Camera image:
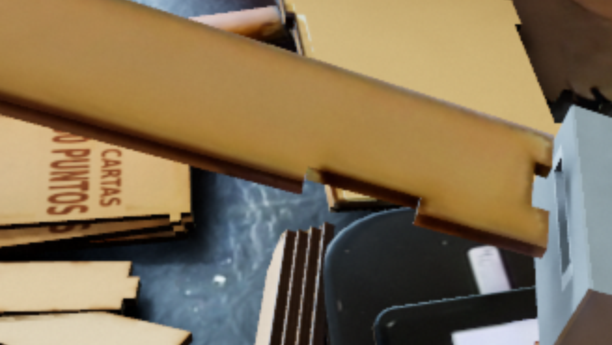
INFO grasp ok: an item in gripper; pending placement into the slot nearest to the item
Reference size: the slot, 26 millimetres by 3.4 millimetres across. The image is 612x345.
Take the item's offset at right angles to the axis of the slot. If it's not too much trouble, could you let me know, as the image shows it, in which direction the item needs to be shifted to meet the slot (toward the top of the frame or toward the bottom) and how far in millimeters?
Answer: Toward the bottom of the frame, 2 mm

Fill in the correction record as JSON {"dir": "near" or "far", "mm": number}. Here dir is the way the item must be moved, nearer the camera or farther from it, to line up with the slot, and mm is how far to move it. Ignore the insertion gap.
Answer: {"dir": "far", "mm": 2}

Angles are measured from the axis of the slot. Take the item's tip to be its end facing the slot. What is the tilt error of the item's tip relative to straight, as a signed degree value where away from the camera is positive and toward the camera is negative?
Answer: -3.7°
